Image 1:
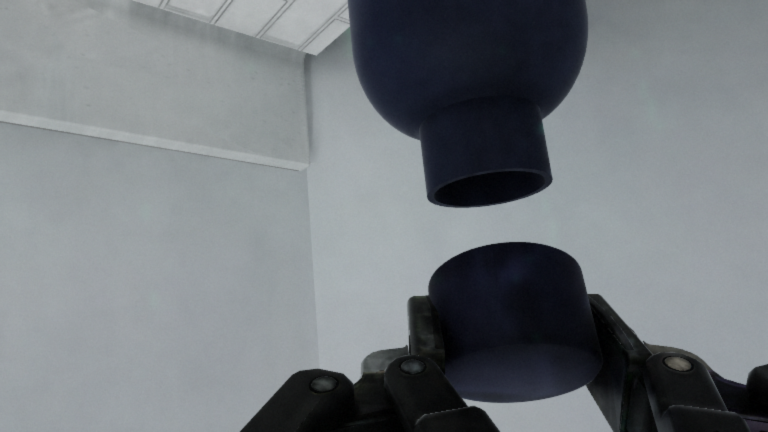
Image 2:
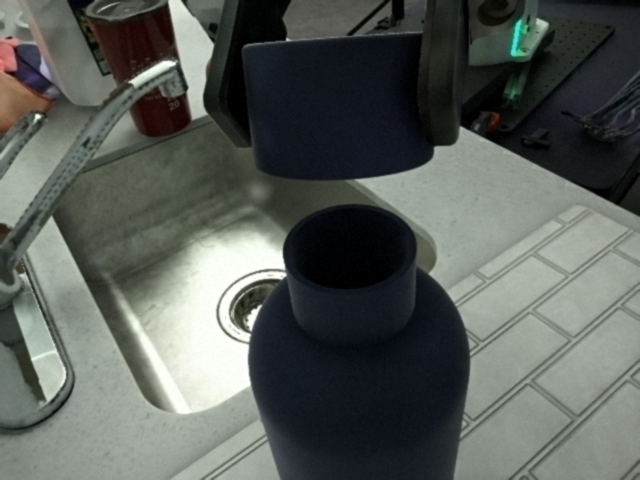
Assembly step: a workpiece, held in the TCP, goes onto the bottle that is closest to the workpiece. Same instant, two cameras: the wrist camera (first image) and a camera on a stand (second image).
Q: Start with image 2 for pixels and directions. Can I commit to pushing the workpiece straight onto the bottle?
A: No. Swing the workpiece's tail end 22.1° to the near side, pivoting on its leading end. Then slide it straight on.
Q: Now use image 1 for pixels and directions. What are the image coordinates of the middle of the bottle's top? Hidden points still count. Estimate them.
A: [488, 190]
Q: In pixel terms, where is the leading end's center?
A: [503, 282]
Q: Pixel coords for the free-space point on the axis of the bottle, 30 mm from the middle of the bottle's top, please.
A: [504, 291]
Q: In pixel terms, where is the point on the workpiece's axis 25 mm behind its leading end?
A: [515, 367]
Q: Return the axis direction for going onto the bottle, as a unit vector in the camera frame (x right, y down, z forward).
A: [-0.10, -0.96, 0.25]
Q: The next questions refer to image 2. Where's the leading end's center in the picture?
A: [343, 160]
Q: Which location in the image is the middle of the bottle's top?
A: [348, 245]
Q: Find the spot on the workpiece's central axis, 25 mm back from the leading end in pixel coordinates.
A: [337, 50]
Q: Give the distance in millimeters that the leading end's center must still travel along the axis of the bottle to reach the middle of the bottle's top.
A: 27.3 mm
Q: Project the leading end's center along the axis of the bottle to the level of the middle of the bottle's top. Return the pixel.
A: [349, 244]
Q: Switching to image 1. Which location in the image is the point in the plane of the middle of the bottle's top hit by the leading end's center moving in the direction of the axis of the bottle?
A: [489, 189]
